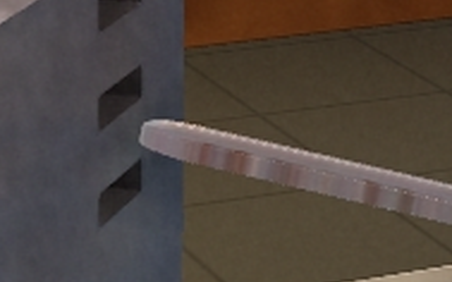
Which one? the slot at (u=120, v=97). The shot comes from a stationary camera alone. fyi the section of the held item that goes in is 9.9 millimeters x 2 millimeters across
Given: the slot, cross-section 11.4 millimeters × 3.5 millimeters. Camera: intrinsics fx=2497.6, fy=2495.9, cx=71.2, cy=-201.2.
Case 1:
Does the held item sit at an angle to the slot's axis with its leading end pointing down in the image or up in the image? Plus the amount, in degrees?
up, 6 degrees
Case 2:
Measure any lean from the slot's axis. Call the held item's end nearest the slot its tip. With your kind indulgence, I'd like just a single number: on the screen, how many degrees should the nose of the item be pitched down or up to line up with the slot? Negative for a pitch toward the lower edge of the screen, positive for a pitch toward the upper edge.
-6°
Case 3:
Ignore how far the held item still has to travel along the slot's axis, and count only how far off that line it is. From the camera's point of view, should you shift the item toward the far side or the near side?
The near side
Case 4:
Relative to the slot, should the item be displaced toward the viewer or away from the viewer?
Toward the viewer
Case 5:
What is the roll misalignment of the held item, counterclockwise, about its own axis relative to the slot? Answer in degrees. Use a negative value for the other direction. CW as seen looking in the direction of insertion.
-11
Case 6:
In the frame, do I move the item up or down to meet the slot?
up
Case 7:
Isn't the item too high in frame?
No
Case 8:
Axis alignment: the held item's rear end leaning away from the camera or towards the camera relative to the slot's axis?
away
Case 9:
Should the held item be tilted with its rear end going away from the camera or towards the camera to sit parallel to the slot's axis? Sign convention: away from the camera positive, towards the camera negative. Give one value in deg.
-9
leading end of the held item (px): (142, 130)
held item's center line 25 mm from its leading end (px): (395, 190)
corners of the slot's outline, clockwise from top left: (98, 97), (142, 63), (142, 97), (98, 132)
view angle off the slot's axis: 70 degrees
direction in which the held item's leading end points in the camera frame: [-0.95, -0.19, 0.23]
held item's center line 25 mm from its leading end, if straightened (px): (392, 163)
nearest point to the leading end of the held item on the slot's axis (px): (137, 99)
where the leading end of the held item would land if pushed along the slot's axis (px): (125, 128)
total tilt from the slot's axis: 11 degrees
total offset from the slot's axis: 3.8 mm
